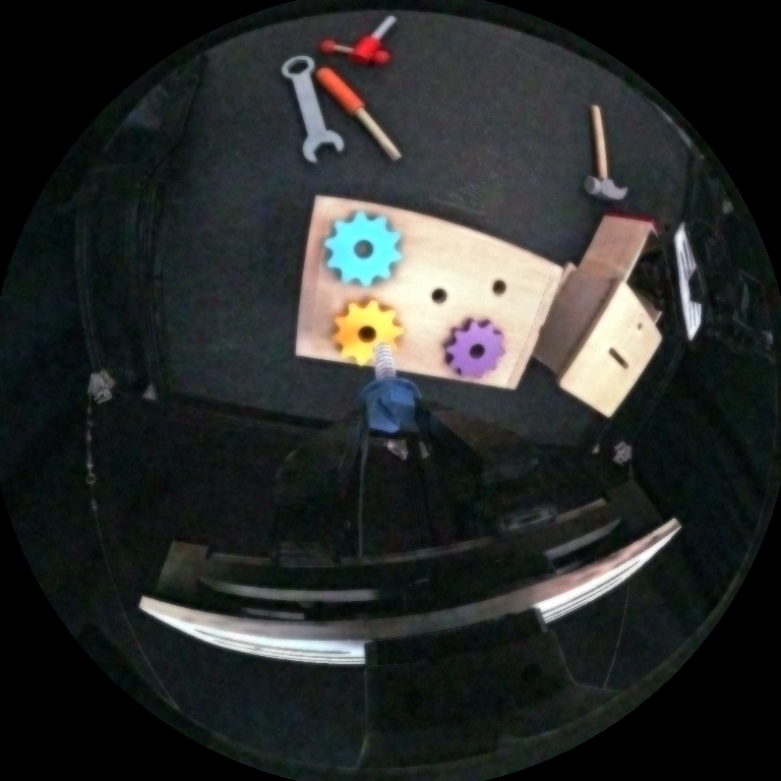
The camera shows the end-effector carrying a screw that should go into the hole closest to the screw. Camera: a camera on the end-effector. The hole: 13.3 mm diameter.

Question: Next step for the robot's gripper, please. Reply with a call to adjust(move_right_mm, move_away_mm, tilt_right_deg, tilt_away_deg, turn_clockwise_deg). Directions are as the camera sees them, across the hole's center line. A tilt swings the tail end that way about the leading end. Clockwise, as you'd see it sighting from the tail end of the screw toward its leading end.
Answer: adjust(-9.1, -1.1, -1, -14, 0)
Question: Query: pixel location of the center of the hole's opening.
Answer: (367, 334)
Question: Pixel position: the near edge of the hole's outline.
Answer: (366, 326)
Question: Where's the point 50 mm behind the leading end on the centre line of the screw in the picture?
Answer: (388, 404)
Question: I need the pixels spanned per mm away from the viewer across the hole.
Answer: 1.3
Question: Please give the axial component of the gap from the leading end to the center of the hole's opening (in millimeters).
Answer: 24 mm
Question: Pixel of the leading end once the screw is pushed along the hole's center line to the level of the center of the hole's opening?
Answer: (379, 335)
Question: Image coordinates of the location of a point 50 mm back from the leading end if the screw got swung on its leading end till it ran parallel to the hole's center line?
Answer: (386, 387)
